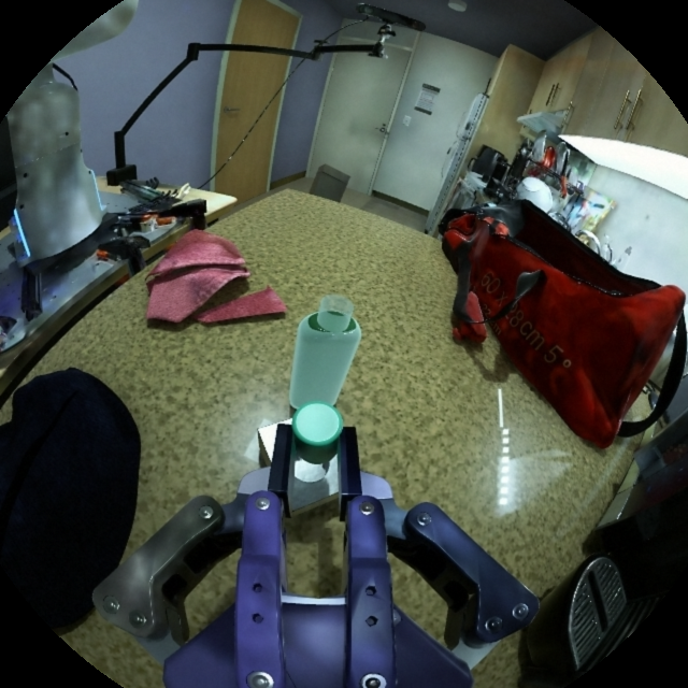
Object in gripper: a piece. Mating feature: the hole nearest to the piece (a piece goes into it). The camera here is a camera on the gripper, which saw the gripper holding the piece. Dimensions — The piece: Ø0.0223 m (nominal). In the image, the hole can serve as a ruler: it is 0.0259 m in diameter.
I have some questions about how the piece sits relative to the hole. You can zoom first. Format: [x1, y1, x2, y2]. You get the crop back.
[270, 400, 380, 510]
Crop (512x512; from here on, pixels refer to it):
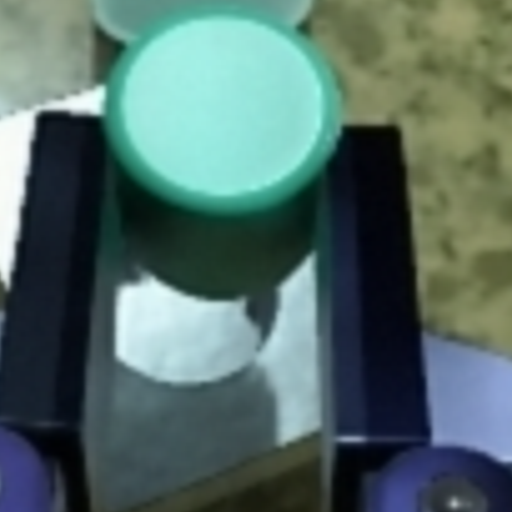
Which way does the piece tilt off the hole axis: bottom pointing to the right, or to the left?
Right
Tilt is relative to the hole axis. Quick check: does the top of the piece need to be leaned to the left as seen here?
No.
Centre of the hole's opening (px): (182, 290)
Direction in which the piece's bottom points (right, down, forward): [-0.08, 0.68, 0.73]
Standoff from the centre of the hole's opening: 35 mm
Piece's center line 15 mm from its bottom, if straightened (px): (242, 151)
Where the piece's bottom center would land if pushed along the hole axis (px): (183, 301)
